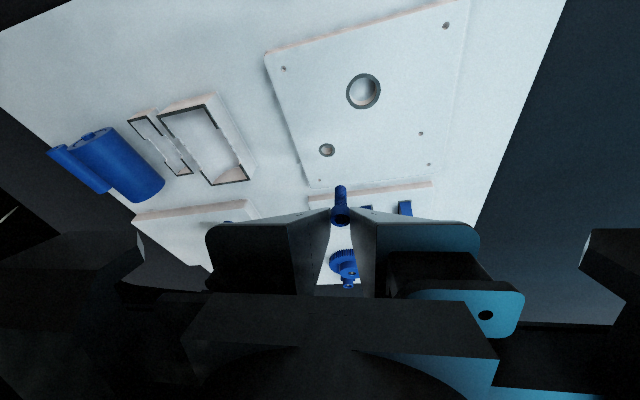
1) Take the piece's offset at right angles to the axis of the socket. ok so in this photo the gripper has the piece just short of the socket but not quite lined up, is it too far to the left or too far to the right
too far to the right
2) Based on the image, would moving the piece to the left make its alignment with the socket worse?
No
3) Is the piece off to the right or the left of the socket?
It's off to the right.
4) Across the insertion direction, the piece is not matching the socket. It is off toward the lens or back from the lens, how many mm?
Back from the lens, 8.5 mm.
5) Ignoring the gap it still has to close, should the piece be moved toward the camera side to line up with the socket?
Yes
